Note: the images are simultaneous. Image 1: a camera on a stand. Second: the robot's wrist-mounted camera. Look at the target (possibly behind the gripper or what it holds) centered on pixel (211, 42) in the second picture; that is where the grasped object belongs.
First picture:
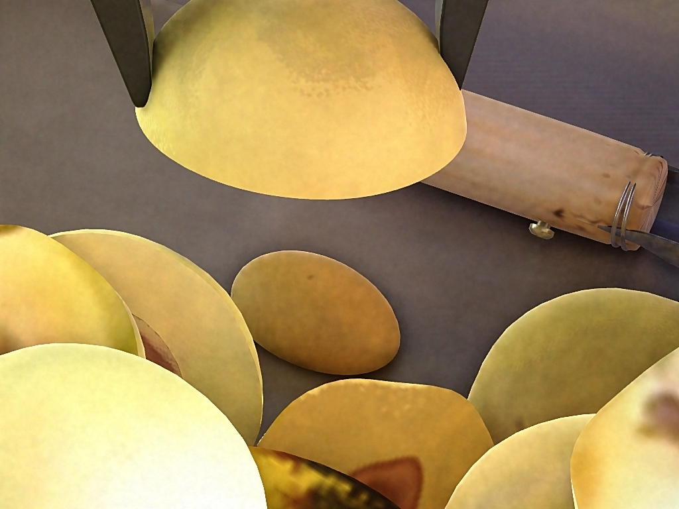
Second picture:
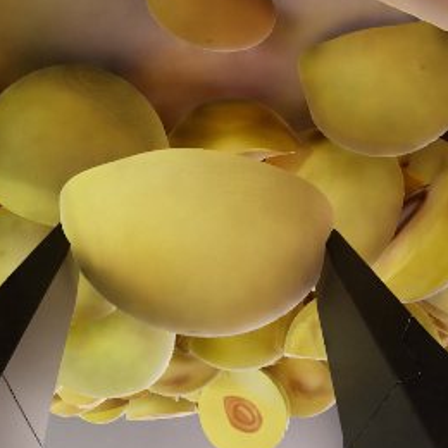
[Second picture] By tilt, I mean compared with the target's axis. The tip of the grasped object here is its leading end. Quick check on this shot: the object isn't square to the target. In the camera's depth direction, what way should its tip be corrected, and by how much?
Toward the camera, 11°

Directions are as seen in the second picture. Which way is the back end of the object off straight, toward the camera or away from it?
Toward the camera, by 11°.

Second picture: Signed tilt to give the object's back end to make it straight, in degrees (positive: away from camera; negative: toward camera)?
+11°

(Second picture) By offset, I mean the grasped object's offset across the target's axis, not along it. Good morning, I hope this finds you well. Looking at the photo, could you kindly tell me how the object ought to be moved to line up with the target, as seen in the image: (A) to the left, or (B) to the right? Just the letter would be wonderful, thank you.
B

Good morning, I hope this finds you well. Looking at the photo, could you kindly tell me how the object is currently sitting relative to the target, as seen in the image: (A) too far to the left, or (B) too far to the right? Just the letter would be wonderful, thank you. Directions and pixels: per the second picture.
A
